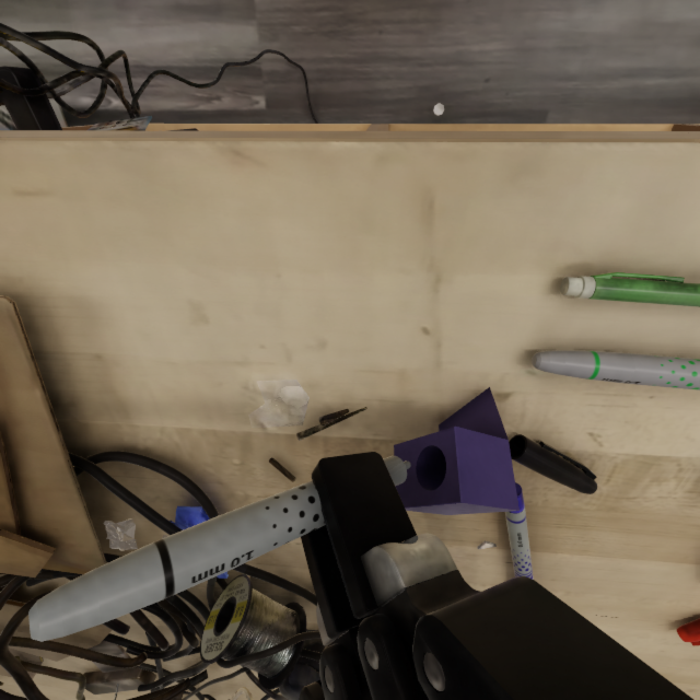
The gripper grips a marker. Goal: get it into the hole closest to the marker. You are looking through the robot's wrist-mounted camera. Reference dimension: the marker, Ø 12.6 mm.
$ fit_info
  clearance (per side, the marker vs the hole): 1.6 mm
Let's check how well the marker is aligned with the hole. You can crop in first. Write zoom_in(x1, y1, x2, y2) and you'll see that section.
zoom_in(360, 420, 470, 530)
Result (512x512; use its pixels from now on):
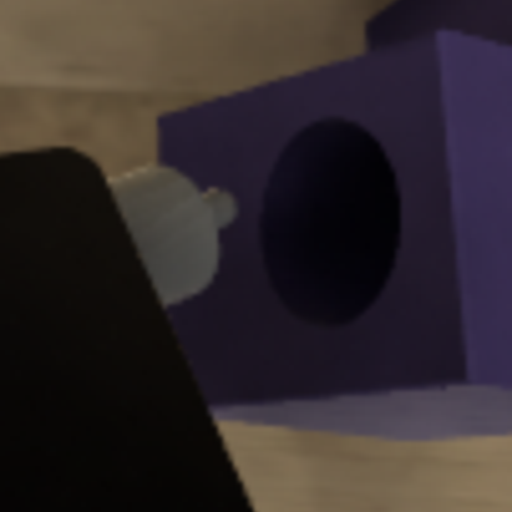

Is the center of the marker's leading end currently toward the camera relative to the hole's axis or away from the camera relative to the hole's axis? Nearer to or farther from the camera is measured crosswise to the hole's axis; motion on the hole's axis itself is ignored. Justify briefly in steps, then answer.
Leading end at (230, 203), hole at (327, 220)
Gap along the axis ≈ 8.7 mm
Pushed straight in, it lands at (316, 219)
Its miss has a component of 11.1 px away from the camera
Scale that way ≈ 8.84 px/mm
Offset = 11.1 / 8.84 = 1.3 mm
Final answer: away

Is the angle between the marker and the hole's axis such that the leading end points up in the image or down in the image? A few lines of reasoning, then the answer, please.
Leading end at (230, 203)
10 mm back along its center line: (138, 242)
If it were straight, that would be at (125, 184)
The difference has a component of 54.5 px down in the image
At about 14.19 px/mm, that's 54.5 / 14.19 = 3.8 mm
Its tail end leans asin(3.8 / 10) = 22° that way, so its leading end points up in the image
Final answer: up

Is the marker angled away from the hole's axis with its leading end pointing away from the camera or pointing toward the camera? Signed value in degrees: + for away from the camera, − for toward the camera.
9
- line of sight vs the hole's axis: 48°
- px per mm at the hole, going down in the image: 13.3
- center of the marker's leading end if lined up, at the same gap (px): (240, 204)
